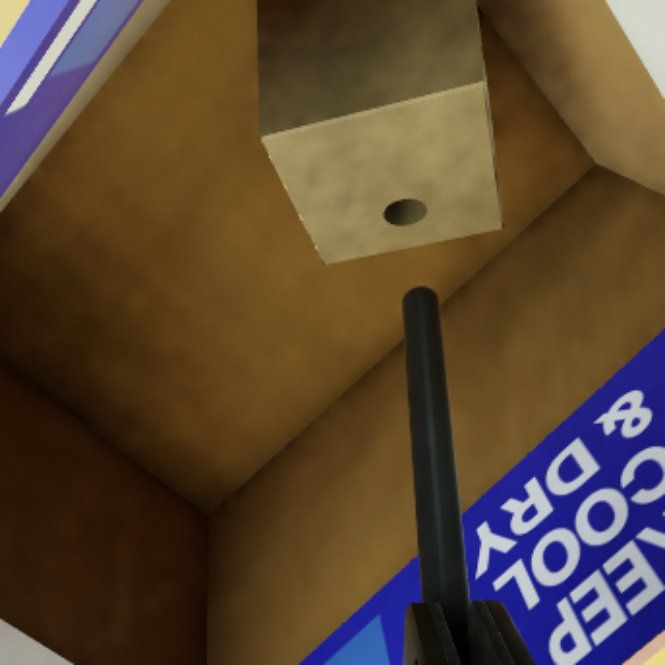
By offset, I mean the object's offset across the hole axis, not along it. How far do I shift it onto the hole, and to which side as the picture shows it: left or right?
2.2 mm to the left
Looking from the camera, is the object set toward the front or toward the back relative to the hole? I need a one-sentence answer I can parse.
It is set toward the front.
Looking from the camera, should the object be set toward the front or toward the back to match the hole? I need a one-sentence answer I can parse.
It should be set toward the back.
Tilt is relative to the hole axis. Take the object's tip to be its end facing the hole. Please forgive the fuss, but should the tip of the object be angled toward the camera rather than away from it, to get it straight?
Yes
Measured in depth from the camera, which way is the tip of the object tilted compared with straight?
Away from the camera
